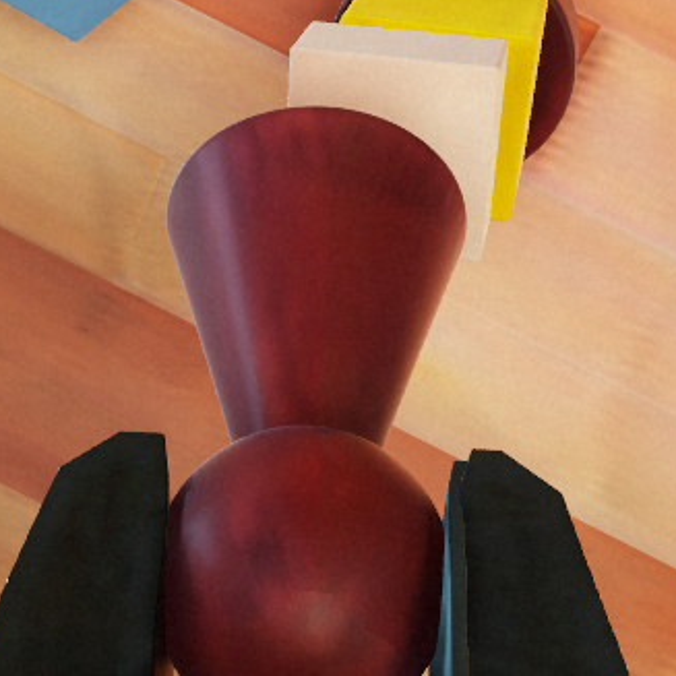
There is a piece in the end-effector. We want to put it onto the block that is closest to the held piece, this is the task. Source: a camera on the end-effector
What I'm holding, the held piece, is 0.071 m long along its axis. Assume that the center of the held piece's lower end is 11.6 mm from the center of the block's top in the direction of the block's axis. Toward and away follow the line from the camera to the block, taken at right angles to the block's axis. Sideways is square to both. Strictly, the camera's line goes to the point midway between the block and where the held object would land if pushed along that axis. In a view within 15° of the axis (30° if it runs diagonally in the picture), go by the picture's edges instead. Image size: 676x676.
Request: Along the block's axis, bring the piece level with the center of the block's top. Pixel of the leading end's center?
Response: (333, 187)
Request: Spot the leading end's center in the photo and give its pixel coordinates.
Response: (316, 219)
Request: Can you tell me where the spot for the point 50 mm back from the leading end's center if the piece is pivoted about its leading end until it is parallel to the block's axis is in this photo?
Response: (215, 411)
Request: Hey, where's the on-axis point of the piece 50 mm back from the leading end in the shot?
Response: (306, 537)
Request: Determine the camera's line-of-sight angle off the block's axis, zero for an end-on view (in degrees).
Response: 22°
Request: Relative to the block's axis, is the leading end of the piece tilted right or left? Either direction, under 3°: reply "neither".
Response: Left
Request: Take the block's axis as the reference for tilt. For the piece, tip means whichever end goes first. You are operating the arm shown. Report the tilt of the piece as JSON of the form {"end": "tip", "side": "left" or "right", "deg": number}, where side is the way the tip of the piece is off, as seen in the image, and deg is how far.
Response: {"end": "tip", "side": "left", "deg": 17}
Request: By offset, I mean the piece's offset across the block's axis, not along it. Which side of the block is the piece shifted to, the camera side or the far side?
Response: The far side, 7.5 mm.
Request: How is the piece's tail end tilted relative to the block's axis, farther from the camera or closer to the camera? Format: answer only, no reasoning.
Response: Farther
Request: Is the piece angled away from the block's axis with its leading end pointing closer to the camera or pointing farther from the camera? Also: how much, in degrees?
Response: Closer, 15°
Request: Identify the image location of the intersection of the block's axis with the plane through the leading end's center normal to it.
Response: (372, 189)
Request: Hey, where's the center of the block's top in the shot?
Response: (386, 158)
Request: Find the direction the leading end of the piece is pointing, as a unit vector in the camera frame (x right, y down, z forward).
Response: [0.03, -0.72, 0.69]
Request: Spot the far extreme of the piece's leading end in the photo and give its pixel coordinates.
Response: (260, 312)
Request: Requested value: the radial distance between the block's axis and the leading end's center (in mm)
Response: 8.9 mm
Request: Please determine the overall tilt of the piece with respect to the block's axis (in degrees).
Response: 22°
